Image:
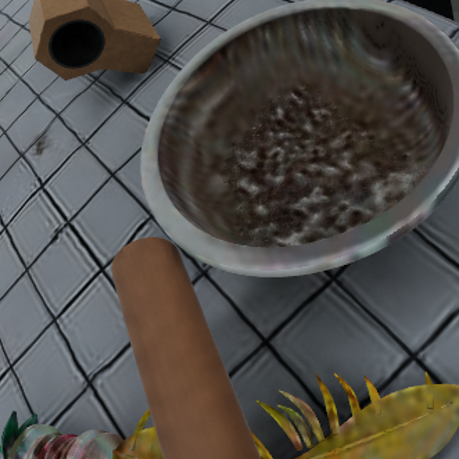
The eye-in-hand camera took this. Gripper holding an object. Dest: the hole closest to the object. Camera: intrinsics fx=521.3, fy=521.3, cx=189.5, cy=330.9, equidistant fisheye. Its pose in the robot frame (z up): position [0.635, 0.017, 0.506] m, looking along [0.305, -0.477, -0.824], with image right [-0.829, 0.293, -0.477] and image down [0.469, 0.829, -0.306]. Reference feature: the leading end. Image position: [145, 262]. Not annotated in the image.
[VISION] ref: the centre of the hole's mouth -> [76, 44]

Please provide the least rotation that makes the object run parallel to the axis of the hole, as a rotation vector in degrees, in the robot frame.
[-6, 0, -3]

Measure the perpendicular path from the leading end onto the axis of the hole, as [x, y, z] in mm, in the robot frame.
[-0.5, 0.0, 0.1]

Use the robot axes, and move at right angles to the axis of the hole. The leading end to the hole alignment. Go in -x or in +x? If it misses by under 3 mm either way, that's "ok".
ok

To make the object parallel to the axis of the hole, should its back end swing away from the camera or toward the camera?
Away

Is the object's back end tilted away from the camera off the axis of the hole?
No

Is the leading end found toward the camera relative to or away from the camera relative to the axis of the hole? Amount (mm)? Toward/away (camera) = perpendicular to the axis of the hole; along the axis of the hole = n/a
Away, 0.2 mm

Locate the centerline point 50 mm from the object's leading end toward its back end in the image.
[182, 371]

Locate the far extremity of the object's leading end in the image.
[152, 285]

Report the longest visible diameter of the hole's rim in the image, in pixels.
52 px

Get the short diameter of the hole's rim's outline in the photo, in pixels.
43 px

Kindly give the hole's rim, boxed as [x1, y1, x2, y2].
[51, 22, 102, 66]

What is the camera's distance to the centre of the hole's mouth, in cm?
33.4 cm

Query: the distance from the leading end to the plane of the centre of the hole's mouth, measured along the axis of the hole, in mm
177.9 mm

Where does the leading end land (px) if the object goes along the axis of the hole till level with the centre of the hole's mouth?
[76, 45]

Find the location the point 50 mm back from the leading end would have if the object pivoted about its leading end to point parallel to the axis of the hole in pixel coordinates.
[183, 380]

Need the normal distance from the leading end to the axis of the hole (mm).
0.5 mm
